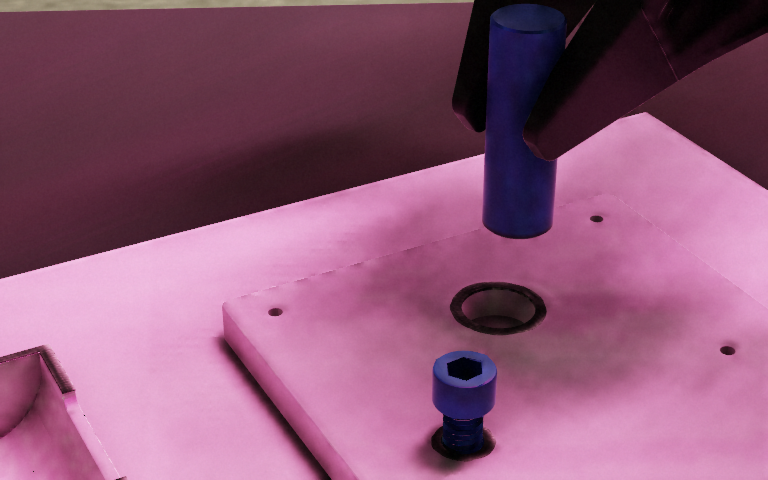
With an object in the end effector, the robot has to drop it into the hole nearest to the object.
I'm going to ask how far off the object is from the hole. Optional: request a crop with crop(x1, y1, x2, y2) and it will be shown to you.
crop(320, 0, 760, 440)
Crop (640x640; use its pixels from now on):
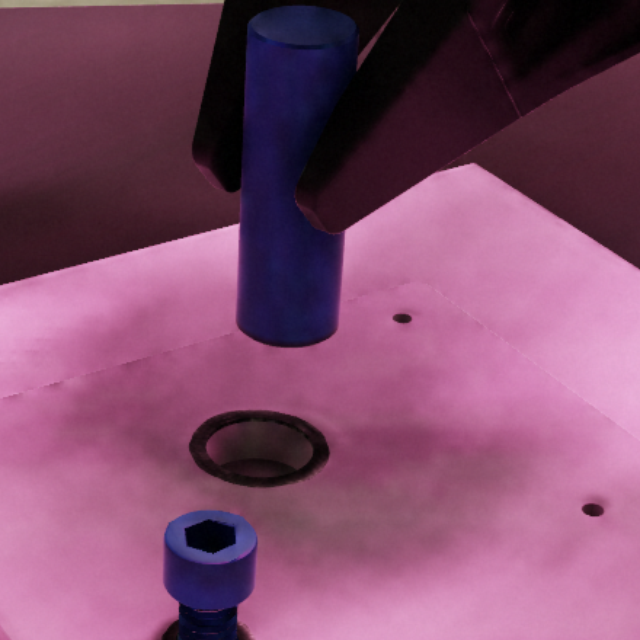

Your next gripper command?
Shift the object 3.3 mm to the left and 3.2 mm toward the viewer. Then slide it straight in.
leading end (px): [287, 323]
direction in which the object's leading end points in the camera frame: [0.00, 0.86, 0.51]
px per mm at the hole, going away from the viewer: 3.5
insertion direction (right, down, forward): [0.00, 0.86, 0.52]
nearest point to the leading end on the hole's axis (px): [264, 333]
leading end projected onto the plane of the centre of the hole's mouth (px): [281, 436]
